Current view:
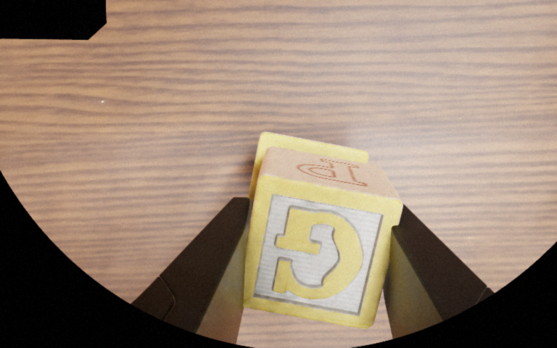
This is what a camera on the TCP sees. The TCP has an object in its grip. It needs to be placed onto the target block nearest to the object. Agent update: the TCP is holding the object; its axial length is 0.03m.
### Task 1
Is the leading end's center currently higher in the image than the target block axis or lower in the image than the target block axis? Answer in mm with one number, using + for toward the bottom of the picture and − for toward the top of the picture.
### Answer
3.6
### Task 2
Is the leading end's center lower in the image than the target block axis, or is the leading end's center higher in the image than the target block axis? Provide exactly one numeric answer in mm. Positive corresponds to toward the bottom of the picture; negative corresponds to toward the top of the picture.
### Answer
3.6
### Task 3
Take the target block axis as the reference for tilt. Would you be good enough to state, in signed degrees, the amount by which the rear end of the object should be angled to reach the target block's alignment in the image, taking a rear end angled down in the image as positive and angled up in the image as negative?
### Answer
-12°
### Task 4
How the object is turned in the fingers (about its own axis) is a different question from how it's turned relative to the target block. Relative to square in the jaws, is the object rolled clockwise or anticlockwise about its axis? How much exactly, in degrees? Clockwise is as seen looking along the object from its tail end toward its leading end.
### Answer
Clockwise, 9°
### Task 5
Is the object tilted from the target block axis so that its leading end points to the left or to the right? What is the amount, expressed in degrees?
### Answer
Right, 1°
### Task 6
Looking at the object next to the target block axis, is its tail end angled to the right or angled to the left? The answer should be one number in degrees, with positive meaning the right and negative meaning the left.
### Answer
-1
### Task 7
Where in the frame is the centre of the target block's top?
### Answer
[304, 195]
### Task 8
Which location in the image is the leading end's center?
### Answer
[313, 210]
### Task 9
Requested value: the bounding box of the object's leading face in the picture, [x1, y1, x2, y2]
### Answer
[247, 144, 383, 273]
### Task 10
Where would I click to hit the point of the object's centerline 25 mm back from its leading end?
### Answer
[316, 246]
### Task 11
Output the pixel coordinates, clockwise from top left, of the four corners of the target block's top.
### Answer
[259, 129], [371, 150], [349, 261], [239, 240]
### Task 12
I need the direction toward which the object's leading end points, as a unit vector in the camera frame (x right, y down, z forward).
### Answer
[0.03, -0.24, 0.97]
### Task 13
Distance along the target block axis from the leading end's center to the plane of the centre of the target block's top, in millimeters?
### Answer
Unclear when looking along the axis: about 2 to 18 mm. A look from the side would help.
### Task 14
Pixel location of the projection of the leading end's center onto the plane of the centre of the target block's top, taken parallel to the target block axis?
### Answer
[312, 208]
